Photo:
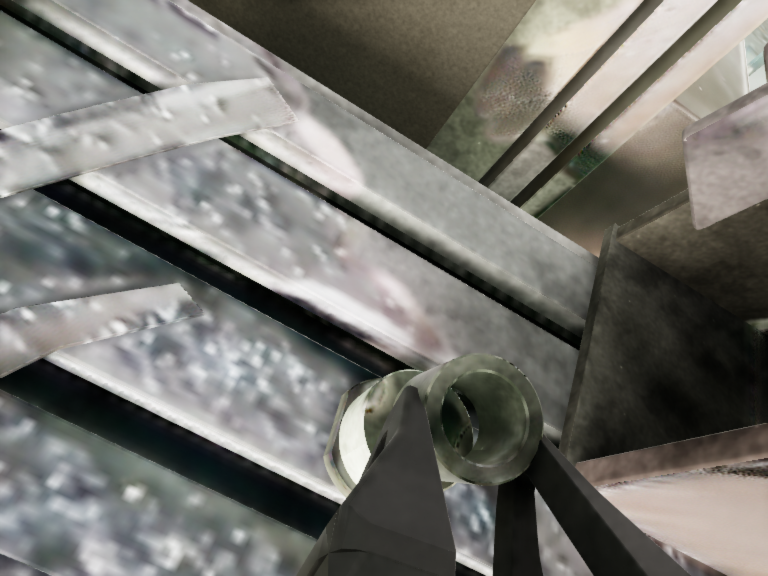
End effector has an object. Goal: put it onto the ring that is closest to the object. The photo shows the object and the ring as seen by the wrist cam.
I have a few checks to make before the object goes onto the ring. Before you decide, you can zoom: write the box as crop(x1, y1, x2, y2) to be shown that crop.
crop(340, 310, 580, 550)
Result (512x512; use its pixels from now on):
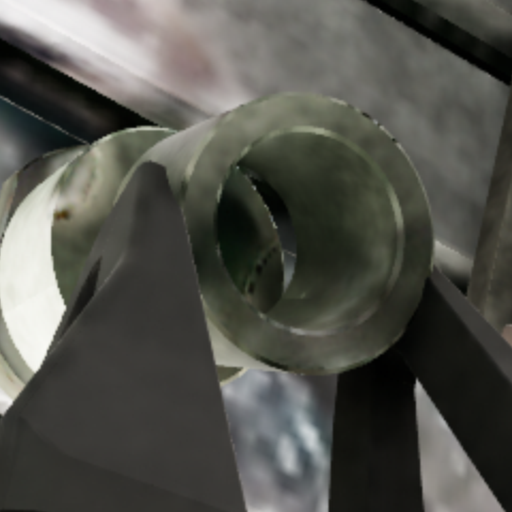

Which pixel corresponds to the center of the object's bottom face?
[219, 243]

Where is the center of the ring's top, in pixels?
[171, 253]

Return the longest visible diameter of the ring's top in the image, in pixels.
276 px

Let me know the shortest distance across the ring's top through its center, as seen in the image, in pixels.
229 px

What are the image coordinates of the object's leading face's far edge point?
[314, 195]

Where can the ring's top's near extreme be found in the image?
[63, 311]

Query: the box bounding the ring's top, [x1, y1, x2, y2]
[47, 126, 287, 394]

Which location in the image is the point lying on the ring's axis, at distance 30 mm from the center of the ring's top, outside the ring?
[277, 194]

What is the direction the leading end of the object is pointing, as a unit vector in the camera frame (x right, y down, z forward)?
[-0.25, 0.27, 0.93]

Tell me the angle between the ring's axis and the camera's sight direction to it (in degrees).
32°

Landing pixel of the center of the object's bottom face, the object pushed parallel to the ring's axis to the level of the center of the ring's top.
[196, 255]

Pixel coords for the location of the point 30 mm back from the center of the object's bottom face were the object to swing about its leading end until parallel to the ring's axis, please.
[334, 181]

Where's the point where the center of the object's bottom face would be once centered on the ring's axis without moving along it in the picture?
[193, 241]

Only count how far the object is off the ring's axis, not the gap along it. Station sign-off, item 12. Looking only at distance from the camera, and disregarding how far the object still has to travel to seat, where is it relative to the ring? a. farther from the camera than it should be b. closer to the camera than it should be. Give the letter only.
a

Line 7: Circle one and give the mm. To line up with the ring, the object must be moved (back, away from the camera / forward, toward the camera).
Forward, toward the camera, 3.8 mm

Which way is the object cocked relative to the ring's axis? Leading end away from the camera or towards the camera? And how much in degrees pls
Away, 15°

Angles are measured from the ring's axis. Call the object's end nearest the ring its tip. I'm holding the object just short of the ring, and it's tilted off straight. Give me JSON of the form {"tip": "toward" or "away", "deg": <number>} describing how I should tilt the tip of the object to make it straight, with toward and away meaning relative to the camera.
{"tip": "toward", "deg": 15}

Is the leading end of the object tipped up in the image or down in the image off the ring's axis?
Up

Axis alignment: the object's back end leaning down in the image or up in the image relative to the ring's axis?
Down

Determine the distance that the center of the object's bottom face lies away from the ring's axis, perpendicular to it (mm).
4.3 mm
